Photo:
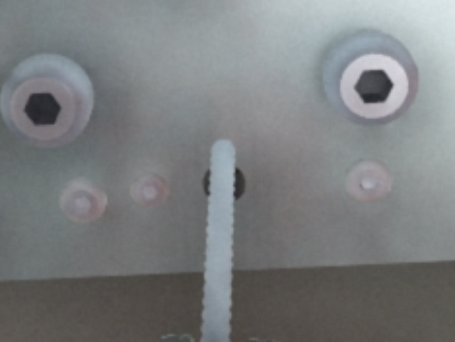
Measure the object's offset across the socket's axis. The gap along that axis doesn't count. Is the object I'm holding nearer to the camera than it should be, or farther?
It's nearer than it should be.

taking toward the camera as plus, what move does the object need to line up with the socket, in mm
-7.7 mm

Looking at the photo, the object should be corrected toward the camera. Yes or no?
No

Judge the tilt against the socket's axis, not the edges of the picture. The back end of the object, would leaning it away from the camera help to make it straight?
No
